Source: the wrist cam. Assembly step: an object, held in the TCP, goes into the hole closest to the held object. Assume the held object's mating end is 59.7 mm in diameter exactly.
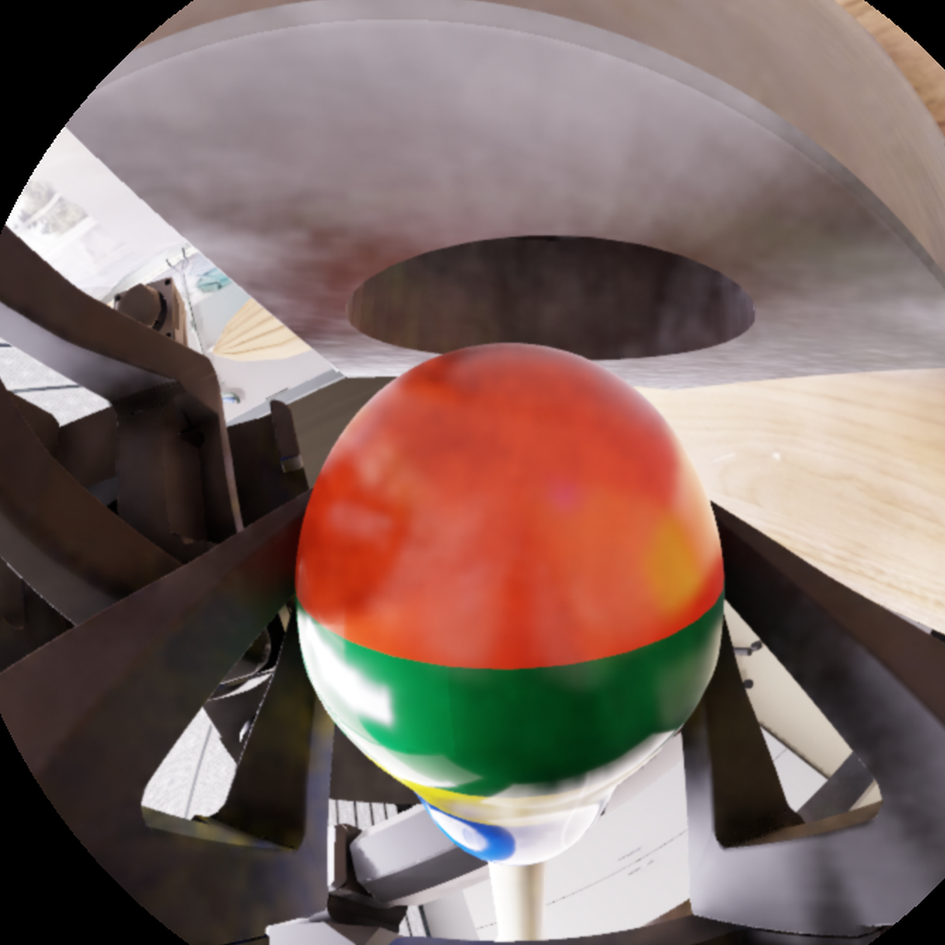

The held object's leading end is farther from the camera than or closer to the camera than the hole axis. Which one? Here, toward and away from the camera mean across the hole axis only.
closer
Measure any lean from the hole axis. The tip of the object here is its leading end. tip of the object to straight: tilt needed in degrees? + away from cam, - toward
-2°
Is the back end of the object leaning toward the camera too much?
Yes
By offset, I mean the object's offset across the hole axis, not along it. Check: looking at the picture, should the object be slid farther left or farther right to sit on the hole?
Farther right
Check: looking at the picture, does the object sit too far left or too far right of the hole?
Too far left
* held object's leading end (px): (508, 350)
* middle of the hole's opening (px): (550, 327)
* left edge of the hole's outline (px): (362, 333)
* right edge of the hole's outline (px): (730, 340)
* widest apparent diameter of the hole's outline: 409 px
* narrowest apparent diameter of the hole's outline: 123 px
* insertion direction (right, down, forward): [0.01, -0.99, -0.11]
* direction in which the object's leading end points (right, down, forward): [0.00, -1.00, -0.08]
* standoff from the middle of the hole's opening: 5.6 mm
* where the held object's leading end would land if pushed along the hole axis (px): (509, 312)
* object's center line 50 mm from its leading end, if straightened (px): (508, 674)
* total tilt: 2°
